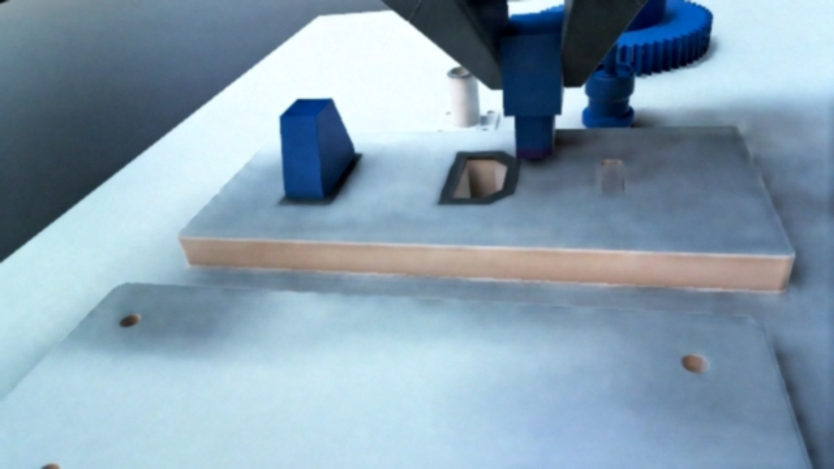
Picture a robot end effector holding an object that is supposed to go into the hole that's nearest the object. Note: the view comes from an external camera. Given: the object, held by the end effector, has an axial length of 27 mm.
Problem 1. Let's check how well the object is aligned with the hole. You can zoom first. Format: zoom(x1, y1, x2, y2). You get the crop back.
zoom(370, 0, 660, 290)
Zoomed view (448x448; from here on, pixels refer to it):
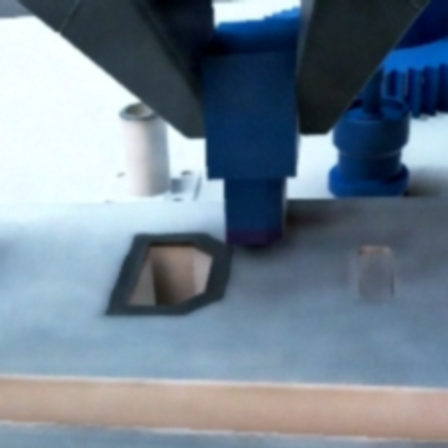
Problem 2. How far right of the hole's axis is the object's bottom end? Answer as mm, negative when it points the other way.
+12.3
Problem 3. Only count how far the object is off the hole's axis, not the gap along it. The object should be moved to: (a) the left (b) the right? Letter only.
a
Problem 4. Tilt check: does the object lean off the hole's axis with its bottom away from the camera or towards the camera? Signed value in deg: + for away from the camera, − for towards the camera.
-4
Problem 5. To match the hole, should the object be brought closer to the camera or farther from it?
Closer
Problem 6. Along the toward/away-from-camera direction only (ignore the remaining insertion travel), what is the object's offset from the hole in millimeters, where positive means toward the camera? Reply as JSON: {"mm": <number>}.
{"mm": -11.1}
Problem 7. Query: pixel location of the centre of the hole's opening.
[173, 271]
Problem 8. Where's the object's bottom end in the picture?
[258, 222]
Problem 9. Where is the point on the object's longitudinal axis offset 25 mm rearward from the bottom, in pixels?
[254, 48]
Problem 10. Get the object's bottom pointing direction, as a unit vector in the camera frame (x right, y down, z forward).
[0.12, 0.86, 0.50]
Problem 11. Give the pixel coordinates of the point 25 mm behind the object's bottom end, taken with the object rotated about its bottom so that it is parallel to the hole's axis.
[254, 51]
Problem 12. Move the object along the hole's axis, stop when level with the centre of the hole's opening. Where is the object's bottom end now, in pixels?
[258, 230]
